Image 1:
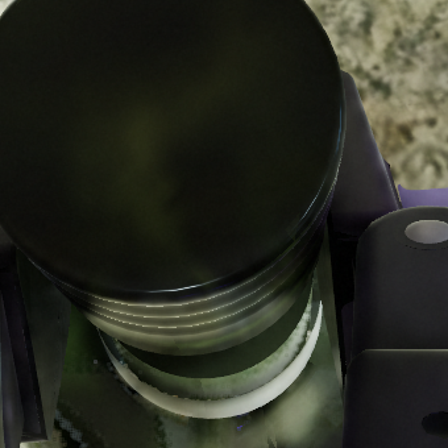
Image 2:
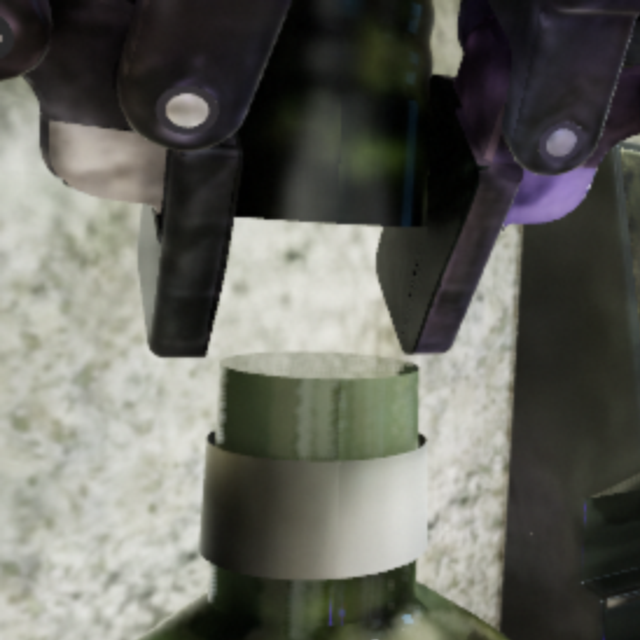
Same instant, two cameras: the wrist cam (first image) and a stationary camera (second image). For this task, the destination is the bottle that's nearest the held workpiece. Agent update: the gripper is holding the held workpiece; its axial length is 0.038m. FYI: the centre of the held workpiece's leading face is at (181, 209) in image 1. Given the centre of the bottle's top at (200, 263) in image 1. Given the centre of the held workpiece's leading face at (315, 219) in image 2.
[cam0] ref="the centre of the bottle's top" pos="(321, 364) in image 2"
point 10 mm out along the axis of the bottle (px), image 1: (196, 245)
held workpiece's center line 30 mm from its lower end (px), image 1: (159, 132)
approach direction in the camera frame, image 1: [0.11, 0.38, 0.92]
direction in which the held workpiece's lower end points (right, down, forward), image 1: [0.12, 0.36, 0.93]
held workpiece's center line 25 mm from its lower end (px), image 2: (320, 33)
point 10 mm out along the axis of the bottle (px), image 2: (324, 293)
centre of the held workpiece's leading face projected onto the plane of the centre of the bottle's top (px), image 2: (311, 362)
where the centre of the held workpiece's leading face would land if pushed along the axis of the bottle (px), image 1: (190, 249)
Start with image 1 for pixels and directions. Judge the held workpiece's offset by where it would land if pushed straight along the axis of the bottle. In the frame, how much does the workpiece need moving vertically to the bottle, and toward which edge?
1.7 mm, toward the bottom edge
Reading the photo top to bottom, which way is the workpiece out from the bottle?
Toward the top
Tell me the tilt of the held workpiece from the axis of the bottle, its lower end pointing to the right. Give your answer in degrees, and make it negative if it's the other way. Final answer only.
1
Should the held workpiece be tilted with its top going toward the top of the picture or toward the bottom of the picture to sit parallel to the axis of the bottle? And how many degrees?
up, 1 deg
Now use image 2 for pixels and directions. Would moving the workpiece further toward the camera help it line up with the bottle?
Yes
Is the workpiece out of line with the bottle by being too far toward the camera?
No
